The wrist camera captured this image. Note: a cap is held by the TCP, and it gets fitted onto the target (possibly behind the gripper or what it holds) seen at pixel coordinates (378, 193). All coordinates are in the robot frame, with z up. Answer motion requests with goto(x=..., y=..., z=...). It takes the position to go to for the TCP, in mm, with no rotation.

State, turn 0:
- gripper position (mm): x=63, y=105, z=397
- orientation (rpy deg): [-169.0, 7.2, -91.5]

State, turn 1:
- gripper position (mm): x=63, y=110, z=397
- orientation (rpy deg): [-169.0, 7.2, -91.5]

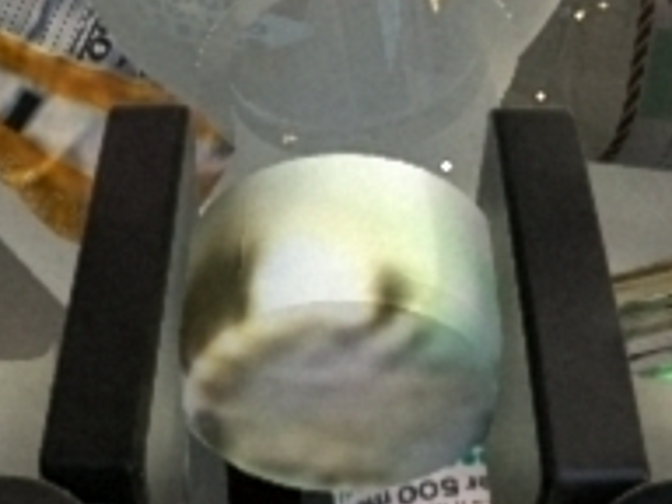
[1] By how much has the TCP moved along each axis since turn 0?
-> x=0, y=5, z=0

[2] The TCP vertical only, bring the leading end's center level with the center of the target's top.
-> goto(x=63, y=110, z=391)

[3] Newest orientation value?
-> [-169.0, 7.2, -91.5]
